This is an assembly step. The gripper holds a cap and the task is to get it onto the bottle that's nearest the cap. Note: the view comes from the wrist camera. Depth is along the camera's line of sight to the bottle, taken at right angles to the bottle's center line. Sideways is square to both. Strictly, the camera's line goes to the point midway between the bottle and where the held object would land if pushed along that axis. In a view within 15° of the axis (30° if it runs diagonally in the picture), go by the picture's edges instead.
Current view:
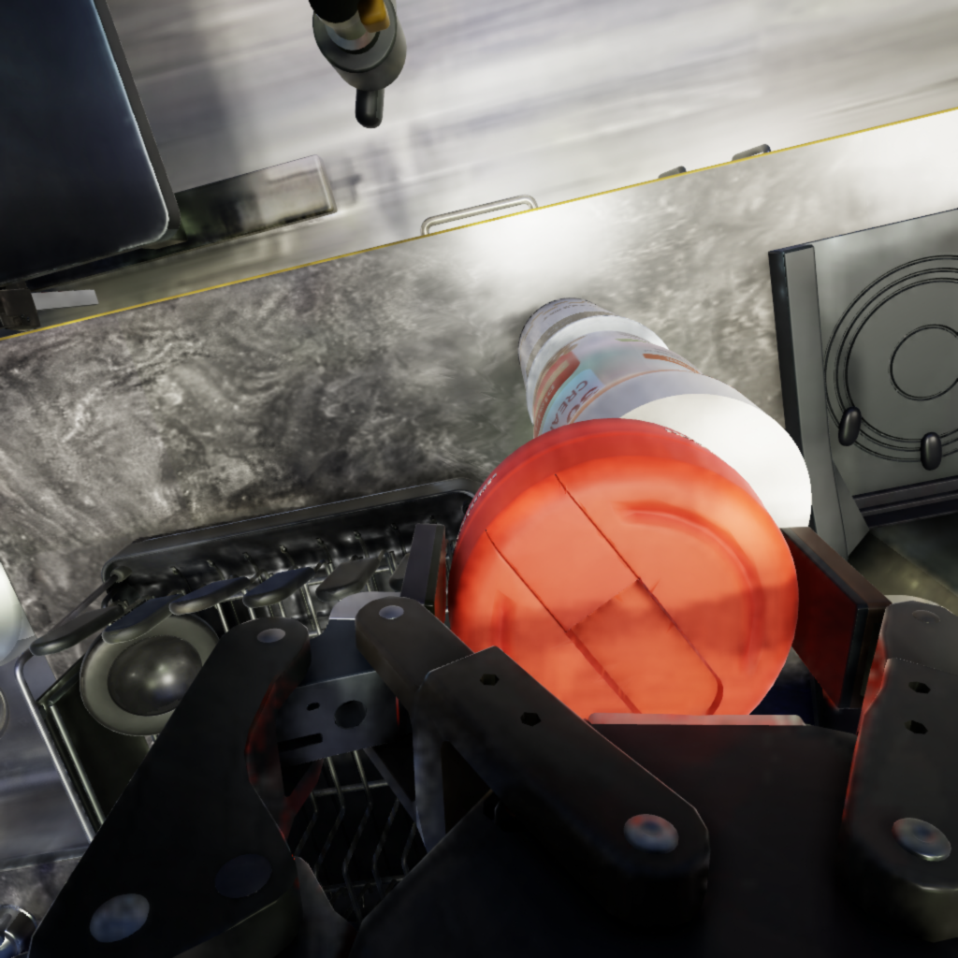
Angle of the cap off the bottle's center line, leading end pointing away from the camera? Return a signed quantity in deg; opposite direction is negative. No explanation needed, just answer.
-1.2
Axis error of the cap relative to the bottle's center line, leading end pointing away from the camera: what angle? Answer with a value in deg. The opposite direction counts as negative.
-1.2
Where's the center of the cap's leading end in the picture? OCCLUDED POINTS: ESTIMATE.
[602, 567]
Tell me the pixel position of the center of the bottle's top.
[684, 519]
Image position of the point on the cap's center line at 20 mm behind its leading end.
[617, 607]
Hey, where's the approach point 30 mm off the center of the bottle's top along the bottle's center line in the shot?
[718, 566]
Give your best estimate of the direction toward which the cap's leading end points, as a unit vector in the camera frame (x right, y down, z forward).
[0.00, -0.31, 0.95]
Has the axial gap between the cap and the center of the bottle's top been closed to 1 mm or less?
No
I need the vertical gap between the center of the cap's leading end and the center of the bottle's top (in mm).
17.9
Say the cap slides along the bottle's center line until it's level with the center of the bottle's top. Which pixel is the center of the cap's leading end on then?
[592, 540]
